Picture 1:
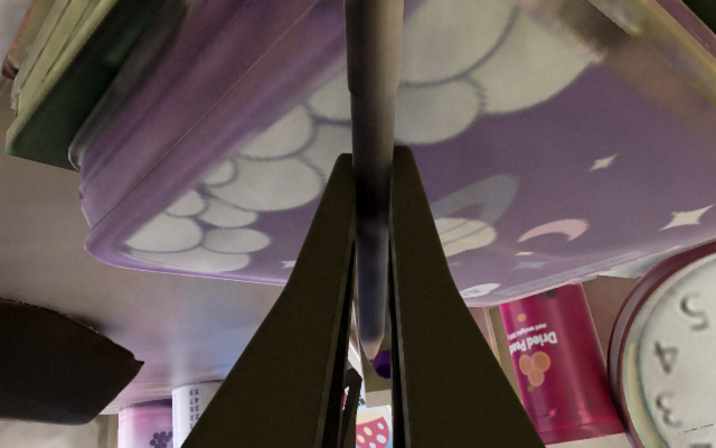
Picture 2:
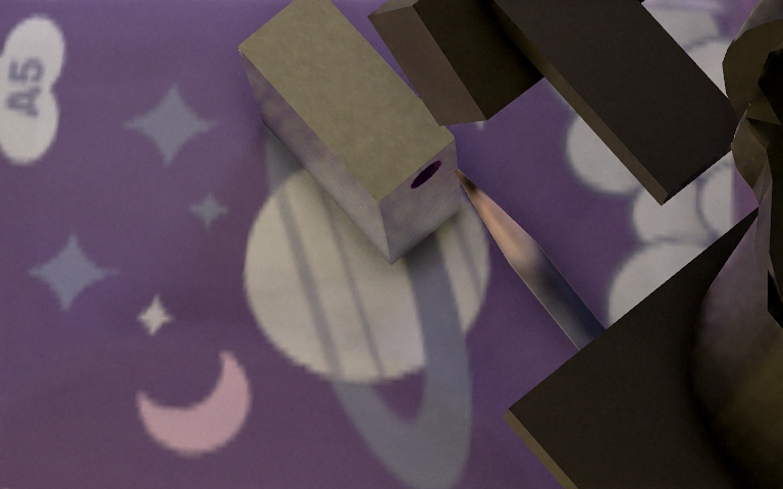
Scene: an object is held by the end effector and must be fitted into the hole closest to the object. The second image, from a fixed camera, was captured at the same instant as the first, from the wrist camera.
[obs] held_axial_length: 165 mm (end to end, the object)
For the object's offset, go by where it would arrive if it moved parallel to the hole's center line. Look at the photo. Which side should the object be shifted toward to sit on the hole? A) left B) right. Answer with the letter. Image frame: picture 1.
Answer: B

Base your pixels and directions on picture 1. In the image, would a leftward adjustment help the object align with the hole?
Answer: No

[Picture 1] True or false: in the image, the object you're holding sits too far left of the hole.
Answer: True

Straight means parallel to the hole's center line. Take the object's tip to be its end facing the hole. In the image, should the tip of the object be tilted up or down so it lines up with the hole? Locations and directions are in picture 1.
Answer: up

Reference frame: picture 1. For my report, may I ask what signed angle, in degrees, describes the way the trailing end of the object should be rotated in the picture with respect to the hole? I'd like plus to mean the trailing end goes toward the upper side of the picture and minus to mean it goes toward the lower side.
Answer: -11.2°

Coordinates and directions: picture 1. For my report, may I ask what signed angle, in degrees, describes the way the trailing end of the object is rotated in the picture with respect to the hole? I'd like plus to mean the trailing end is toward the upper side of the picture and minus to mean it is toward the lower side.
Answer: +11.2°
